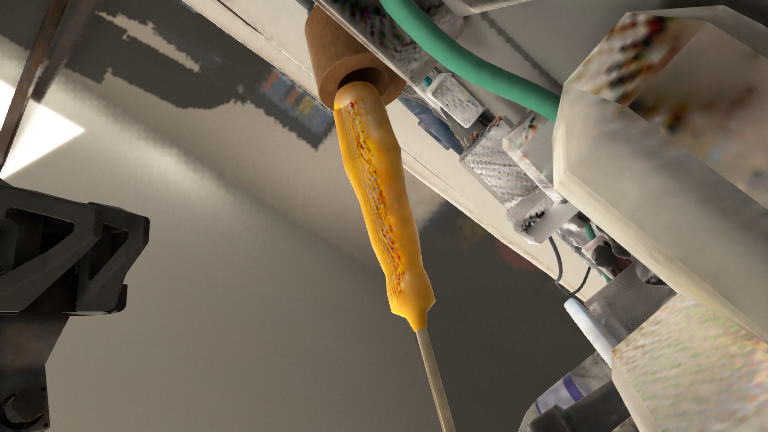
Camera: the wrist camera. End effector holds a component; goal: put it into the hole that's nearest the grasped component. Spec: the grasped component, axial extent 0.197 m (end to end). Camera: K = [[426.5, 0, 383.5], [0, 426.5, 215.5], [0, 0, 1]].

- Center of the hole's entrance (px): x=364, y=86
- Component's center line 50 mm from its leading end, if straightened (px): x=383, y=198
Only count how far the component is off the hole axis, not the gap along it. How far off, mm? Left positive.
4.3 mm
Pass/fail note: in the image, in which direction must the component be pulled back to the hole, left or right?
Right
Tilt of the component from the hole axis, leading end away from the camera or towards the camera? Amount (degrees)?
Away, 4.1 deg
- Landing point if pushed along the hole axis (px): x=353, y=88
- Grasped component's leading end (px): x=354, y=91
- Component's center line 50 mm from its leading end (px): x=381, y=194
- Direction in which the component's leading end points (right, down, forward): [-0.23, -0.87, 0.43]
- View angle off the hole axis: 51.7 deg
